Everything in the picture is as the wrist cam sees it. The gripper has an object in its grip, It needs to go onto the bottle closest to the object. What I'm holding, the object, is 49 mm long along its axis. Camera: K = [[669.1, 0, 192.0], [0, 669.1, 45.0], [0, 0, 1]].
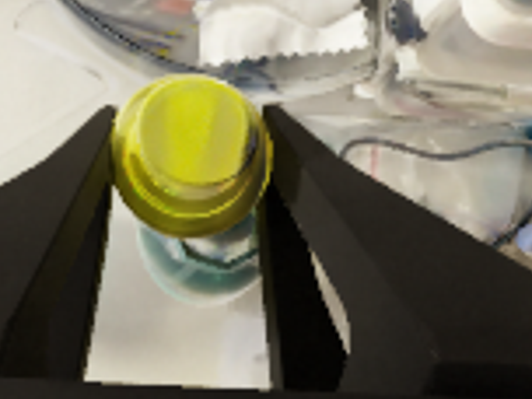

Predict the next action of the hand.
Swing the object's back end 5 deg up in the image, pivoting on its lower end. Shift the object 8.4 mm right and 8.1 mm down in the image. Then slide it straight on.

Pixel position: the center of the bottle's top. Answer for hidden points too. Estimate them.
x=222, y=212

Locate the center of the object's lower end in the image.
x=185, y=166

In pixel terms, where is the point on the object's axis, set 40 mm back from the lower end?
x=194, y=140

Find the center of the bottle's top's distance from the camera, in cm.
14.8 cm

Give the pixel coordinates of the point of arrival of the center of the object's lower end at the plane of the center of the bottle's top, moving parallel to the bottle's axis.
x=183, y=174

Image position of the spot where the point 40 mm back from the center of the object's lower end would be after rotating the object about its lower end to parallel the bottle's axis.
x=198, y=117
